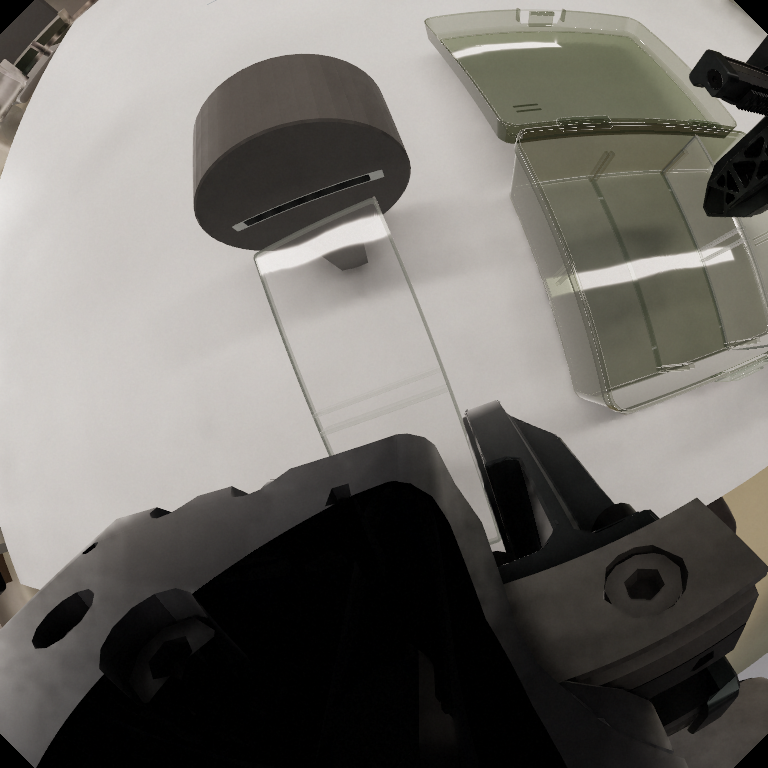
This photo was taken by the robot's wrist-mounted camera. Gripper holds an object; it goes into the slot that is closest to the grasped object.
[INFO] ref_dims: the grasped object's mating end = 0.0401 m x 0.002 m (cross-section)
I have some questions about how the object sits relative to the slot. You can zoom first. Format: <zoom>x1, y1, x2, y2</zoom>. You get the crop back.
<zoom>50, 60, 460, 470</zoom>
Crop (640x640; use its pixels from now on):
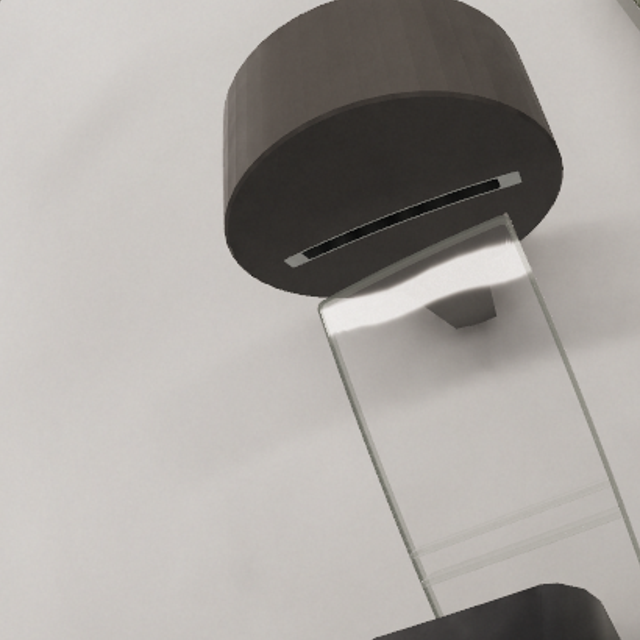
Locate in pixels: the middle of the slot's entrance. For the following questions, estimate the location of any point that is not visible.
[397, 217]
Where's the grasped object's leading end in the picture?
[408, 258]
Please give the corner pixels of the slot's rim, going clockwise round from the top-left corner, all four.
[301, 252], [497, 178], [500, 187], [309, 259]
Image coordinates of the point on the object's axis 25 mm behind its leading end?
[454, 379]
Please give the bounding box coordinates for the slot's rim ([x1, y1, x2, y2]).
[301, 178, 500, 259]
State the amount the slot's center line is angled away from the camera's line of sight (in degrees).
55
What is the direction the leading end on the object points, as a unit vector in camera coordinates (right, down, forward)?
[-0.36, -0.93, -0.08]
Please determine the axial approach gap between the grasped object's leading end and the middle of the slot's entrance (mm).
11.1
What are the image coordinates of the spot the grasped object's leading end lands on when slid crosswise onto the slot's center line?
[407, 263]
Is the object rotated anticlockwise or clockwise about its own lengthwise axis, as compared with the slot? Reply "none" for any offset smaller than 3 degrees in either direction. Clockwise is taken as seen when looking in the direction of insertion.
none
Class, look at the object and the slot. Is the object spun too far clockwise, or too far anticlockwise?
anticlockwise
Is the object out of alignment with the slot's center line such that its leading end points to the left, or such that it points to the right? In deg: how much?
7 degrees left
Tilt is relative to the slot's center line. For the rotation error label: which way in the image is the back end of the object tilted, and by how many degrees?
Right, 7°
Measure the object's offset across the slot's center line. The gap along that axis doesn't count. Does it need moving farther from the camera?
Yes.
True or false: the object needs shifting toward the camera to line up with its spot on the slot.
False
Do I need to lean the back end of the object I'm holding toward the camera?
Yes.
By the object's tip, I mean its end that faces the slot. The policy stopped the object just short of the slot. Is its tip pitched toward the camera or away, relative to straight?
Its tip is pitched toward the camera.
